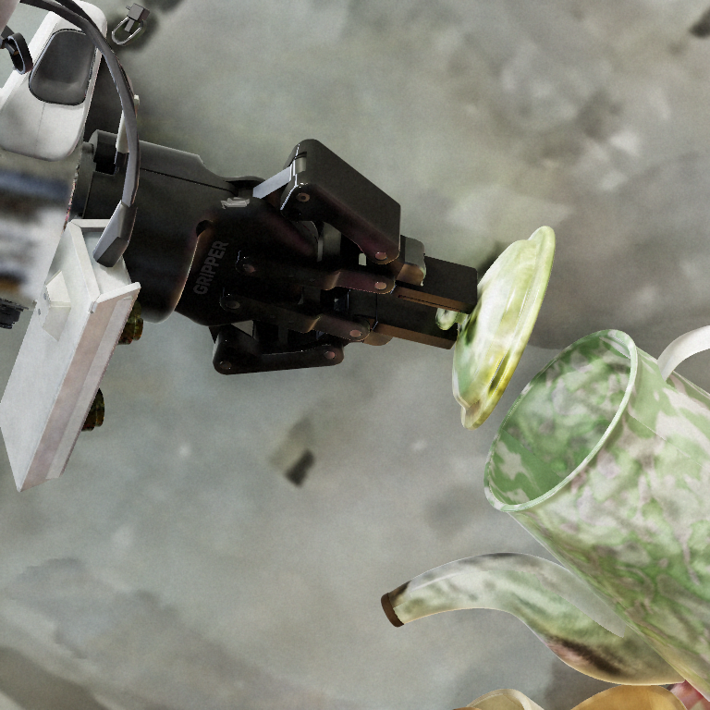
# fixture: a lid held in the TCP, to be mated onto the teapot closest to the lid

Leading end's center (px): [511, 329]
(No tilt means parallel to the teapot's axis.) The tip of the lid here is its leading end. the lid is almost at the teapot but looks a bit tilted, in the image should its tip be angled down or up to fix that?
its tip should be angled down.
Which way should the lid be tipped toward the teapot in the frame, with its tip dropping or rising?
dropping
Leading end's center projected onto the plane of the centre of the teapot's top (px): [569, 375]
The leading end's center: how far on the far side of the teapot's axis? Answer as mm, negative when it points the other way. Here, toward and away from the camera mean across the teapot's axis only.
18.7
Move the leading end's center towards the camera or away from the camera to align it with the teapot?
Towards
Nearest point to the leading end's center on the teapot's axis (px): [499, 372]
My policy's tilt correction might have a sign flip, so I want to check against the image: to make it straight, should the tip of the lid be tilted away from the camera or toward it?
The tip should be tilted away from the camera.
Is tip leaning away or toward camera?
toward
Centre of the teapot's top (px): [557, 418]
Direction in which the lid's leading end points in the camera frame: [0.92, 0.37, 0.12]
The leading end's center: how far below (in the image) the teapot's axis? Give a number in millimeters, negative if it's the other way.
-18.0
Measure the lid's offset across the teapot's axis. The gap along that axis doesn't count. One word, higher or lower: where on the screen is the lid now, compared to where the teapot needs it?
higher
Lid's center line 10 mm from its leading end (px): [490, 321]
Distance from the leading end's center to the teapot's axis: 26.0 mm
